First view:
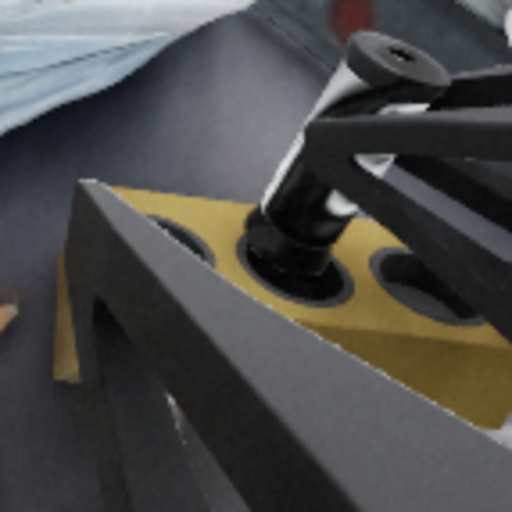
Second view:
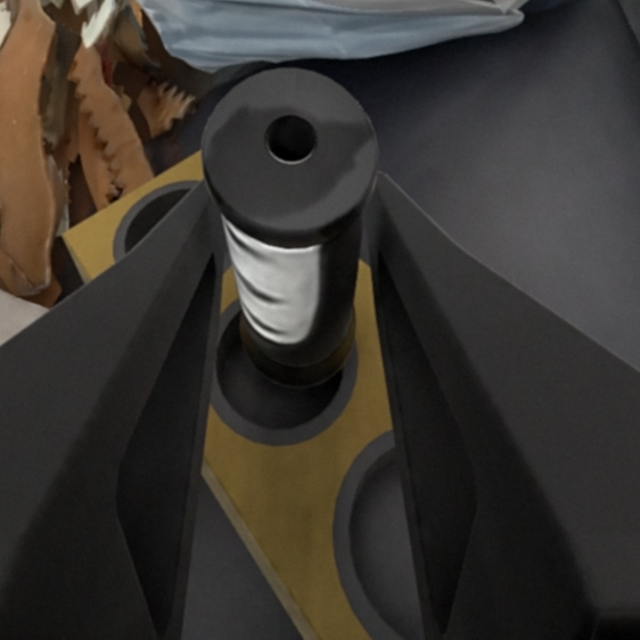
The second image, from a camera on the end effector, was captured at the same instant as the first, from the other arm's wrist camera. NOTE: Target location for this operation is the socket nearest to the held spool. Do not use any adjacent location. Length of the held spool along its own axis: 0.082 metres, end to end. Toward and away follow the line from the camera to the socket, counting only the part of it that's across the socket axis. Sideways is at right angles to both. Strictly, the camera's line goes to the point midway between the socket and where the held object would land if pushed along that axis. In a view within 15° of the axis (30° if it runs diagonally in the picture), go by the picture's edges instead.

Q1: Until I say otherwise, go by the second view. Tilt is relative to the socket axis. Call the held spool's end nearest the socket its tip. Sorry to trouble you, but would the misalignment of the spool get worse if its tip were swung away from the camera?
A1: Yes
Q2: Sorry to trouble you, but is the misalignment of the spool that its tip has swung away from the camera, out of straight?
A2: Yes
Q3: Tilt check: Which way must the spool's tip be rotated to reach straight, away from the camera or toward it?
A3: The tip must be rotated 8.1° toward the camera.
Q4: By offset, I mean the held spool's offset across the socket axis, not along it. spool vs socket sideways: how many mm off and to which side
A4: 4.7 mm, right
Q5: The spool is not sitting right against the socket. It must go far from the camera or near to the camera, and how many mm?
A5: Near to the camera, by 6.0 mm.
